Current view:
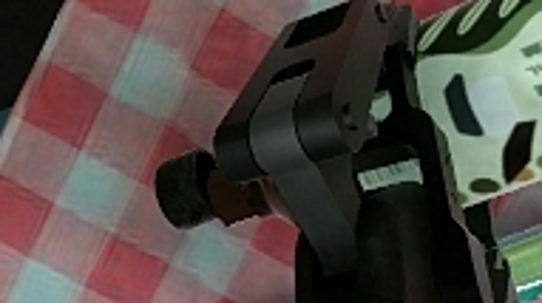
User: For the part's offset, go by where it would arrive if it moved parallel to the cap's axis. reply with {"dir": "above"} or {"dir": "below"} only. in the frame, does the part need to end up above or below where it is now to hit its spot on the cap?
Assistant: {"dir": "above"}
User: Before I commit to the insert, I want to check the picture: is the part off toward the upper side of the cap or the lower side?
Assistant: It's off toward the lower side in the picture.
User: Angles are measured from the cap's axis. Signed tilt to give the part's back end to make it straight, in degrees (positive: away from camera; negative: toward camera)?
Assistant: +4°
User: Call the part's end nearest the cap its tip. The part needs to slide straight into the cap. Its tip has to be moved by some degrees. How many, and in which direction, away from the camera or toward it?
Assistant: 4 degrees, toward the camera.
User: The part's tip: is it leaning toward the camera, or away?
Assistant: away
